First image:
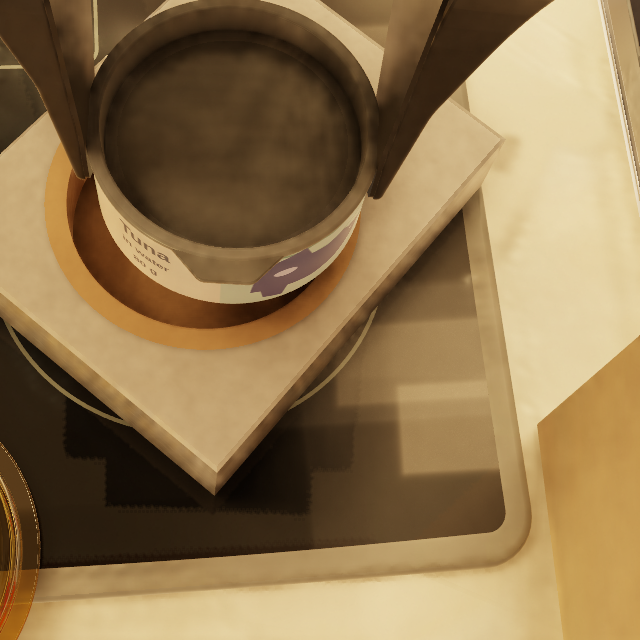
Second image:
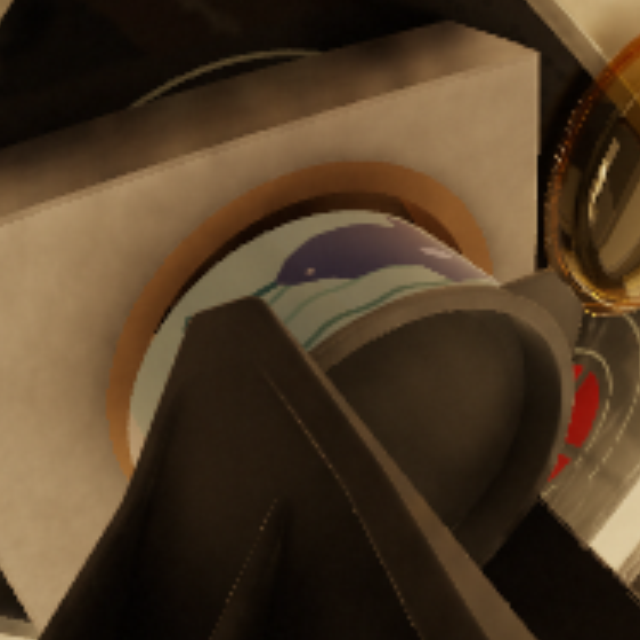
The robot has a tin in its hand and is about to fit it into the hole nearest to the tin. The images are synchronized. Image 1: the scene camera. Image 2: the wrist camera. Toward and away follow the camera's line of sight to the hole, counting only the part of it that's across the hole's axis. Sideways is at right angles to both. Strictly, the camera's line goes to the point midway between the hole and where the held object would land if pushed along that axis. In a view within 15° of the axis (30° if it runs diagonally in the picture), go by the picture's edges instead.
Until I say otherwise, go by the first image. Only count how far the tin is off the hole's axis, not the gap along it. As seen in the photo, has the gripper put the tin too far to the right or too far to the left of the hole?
It has put it too far to the right.

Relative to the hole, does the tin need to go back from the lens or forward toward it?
Forward toward the lens, 2 mm.

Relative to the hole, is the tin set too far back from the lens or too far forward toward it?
Too far back from the lens, 2 mm.
